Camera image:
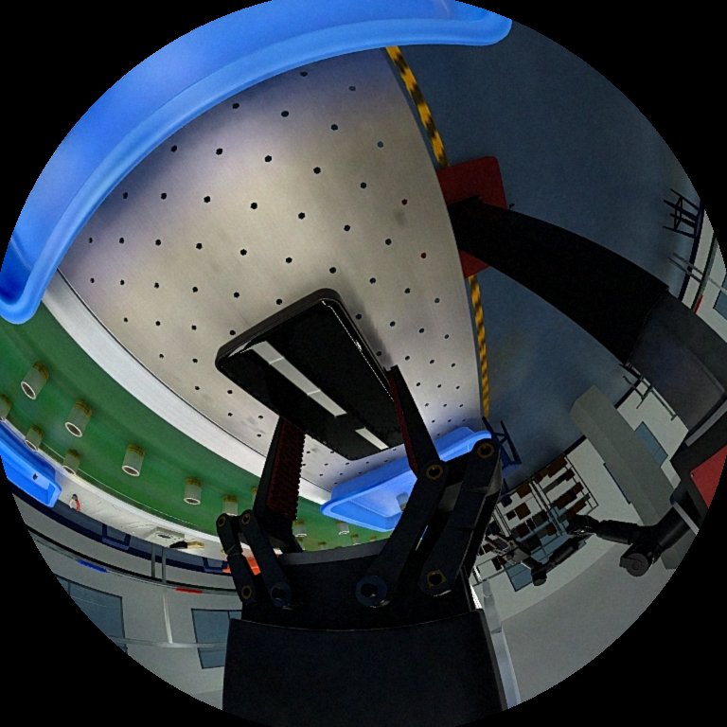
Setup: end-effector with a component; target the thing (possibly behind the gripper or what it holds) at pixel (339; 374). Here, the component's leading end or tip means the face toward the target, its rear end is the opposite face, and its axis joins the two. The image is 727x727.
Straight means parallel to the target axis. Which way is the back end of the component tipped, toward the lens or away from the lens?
Away from the lens
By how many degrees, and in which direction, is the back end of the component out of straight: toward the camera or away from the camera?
6.6°, away from the camera
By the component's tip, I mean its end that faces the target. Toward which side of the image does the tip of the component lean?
Right
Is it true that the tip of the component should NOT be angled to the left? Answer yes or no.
no
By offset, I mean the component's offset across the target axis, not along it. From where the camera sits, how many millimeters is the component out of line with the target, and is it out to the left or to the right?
3.0 mm, to the left
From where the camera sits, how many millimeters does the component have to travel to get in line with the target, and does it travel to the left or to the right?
3.0 mm, to the right
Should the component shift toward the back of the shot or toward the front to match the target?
Toward the back
